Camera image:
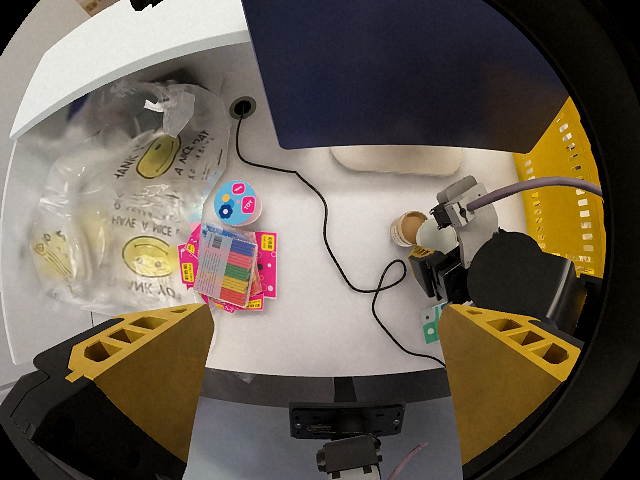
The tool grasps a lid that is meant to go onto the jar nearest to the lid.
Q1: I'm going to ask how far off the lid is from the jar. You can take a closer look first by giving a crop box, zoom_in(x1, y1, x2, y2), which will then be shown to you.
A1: zoom_in(380, 190, 480, 290)
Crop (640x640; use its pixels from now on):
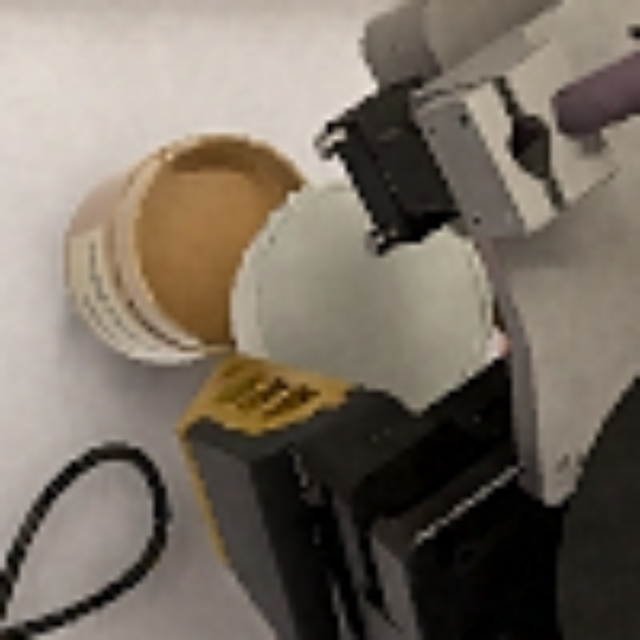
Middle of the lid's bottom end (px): (353, 318)
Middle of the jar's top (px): (230, 240)
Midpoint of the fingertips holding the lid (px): (337, 311)
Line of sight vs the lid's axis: 23.3 deg
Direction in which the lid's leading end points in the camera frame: [0.14, 0.27, 0.95]
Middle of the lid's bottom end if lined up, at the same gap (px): (269, 229)
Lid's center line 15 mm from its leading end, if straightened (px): (383, 314)
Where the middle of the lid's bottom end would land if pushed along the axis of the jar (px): (310, 324)

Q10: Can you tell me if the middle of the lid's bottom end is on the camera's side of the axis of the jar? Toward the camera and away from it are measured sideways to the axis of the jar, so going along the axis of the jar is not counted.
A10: No

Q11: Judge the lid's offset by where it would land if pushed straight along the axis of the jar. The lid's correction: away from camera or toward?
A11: Toward the camera.

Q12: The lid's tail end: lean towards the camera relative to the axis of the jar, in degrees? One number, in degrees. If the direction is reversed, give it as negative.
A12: 4.8
